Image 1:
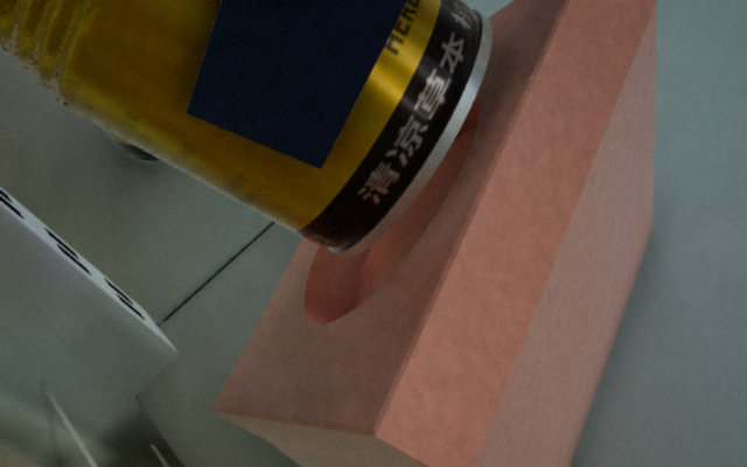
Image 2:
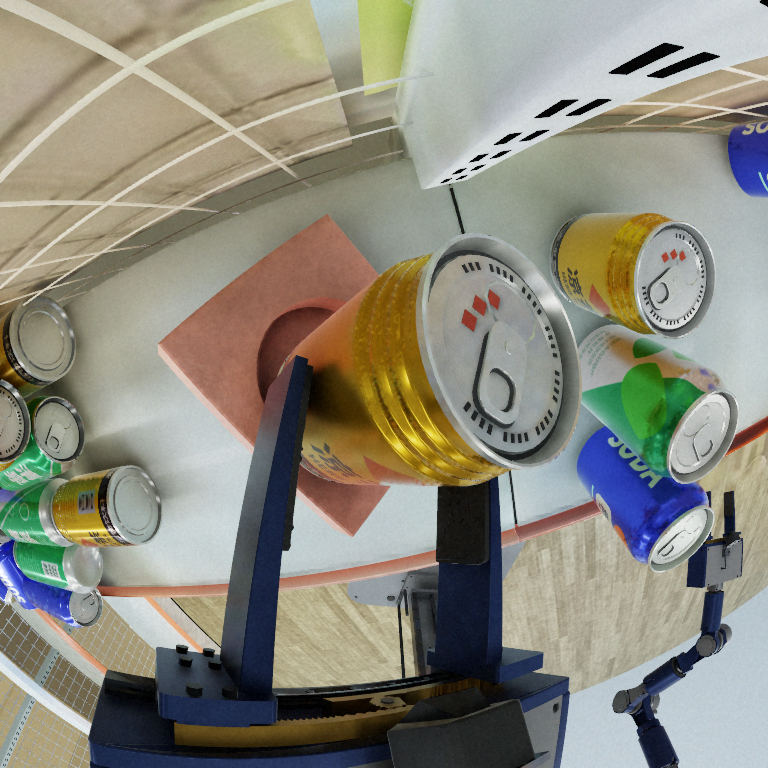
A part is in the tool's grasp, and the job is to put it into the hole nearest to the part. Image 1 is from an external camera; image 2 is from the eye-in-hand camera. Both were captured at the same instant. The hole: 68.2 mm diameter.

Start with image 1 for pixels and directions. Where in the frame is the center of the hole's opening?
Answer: (385, 200)

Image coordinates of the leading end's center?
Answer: (407, 136)

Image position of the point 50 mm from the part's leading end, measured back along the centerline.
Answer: (219, 21)

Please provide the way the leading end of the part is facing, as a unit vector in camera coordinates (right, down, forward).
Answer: [0.84, 0.47, 0.28]

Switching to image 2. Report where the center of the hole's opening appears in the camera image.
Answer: (333, 372)

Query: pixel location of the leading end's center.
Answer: (346, 405)

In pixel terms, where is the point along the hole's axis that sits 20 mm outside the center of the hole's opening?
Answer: (355, 364)

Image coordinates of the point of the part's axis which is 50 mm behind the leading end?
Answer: (418, 380)

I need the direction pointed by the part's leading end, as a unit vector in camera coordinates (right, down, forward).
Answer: [-0.53, 0.21, 0.82]

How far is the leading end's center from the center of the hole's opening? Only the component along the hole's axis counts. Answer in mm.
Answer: 5.0 mm

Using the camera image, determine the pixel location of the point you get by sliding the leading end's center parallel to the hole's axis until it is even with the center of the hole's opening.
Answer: (341, 406)

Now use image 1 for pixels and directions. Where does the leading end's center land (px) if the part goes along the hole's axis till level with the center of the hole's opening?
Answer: (423, 148)

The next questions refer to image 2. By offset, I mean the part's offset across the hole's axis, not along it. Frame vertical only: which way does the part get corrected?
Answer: Toward the top

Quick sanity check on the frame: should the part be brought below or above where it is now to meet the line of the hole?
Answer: Above

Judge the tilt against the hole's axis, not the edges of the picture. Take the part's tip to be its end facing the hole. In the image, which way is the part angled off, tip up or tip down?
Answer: Tip down

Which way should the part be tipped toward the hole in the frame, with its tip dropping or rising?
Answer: rising
